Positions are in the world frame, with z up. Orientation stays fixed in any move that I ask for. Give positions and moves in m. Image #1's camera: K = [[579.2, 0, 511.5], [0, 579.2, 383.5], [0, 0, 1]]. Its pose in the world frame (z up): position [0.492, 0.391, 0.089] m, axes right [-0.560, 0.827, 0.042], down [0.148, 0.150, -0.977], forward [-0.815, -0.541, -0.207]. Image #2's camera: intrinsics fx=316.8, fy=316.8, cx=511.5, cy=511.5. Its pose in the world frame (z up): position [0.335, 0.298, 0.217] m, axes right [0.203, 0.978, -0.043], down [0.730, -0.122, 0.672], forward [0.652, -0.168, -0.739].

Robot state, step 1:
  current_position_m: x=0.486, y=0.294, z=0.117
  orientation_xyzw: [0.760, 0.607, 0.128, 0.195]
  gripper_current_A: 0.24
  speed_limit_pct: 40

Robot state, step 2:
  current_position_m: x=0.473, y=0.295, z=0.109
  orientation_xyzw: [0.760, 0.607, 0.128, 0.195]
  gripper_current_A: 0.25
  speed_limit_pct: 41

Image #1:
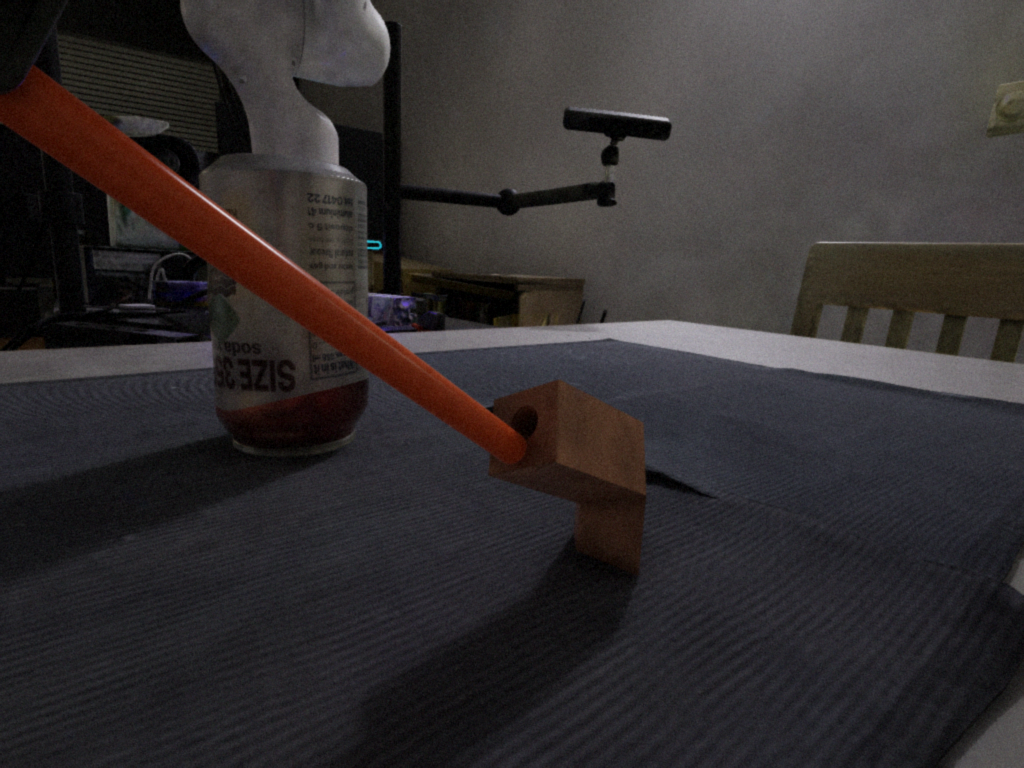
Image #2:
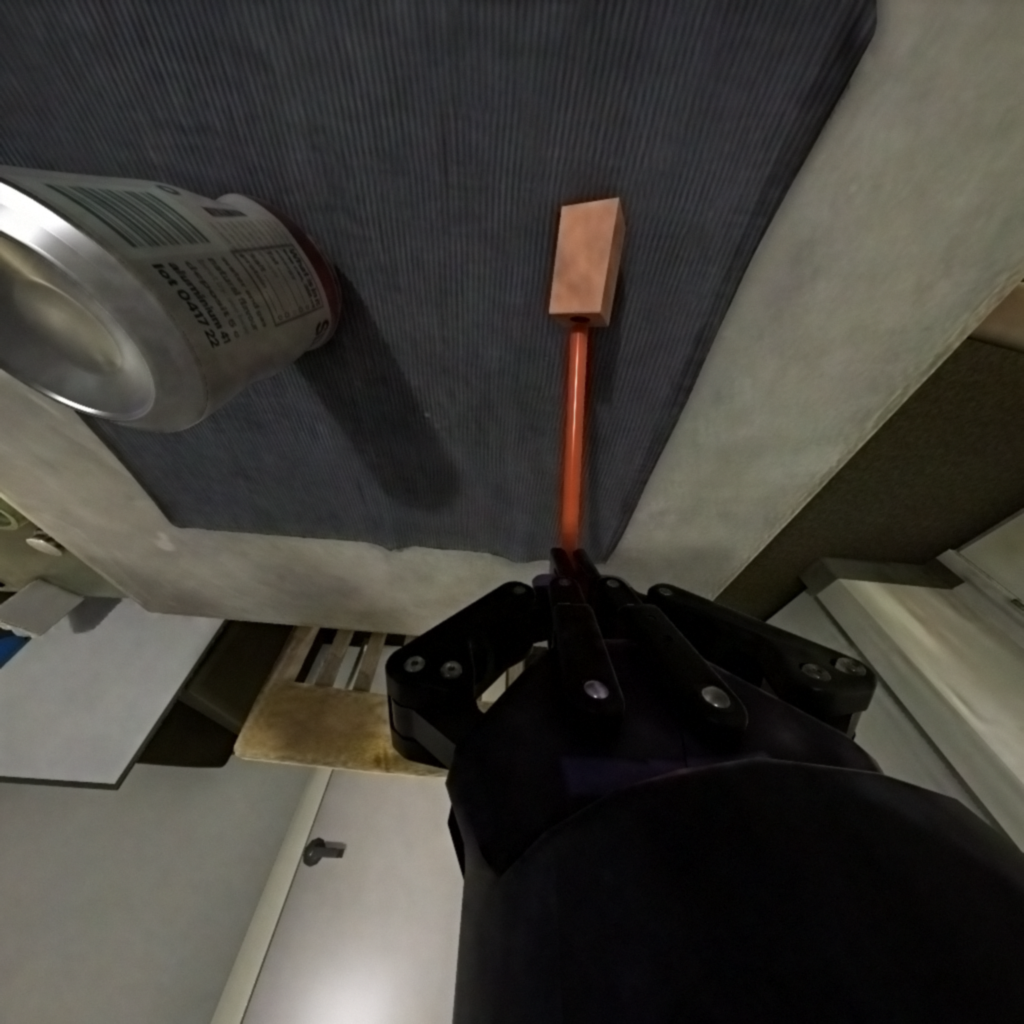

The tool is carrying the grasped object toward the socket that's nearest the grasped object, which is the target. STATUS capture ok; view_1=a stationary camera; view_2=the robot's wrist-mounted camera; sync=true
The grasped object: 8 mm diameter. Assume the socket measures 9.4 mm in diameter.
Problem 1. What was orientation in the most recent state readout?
[0.760, 0.607, 0.128, 0.195]

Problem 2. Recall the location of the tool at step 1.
x=0.486, y=0.294, z=0.117
